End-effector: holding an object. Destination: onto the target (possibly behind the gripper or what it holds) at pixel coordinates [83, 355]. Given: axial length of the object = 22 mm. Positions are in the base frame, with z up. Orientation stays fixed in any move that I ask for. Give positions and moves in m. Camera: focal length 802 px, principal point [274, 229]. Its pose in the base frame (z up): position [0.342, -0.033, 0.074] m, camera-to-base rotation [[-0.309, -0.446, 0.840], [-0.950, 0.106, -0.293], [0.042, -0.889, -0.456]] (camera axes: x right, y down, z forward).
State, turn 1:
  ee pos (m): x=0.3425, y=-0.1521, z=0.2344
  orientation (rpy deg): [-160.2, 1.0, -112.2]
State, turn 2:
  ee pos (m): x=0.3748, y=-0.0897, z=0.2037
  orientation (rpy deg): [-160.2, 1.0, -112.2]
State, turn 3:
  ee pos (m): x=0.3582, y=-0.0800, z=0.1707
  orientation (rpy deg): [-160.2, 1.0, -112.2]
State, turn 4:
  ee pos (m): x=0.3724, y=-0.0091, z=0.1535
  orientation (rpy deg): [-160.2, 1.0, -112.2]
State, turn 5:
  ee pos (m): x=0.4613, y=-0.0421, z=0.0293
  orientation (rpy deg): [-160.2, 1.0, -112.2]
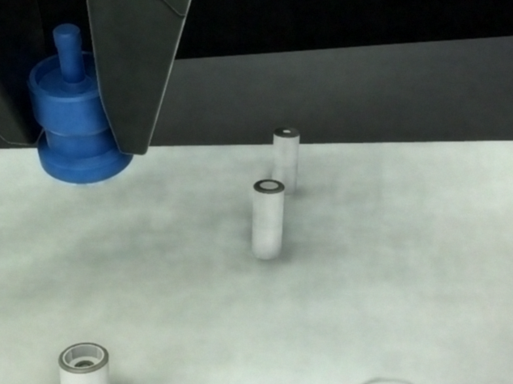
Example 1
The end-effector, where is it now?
x=0.4613, y=-0.0421, z=0.0293
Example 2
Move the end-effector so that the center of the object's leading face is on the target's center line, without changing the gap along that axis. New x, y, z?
x=0.4564, y=-0.0387, z=0.0293
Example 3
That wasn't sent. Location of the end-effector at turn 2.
x=0.3748, y=-0.0897, z=0.2037
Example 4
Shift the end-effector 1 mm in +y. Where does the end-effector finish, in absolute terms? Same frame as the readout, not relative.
x=0.4613, y=-0.0411, z=0.0293
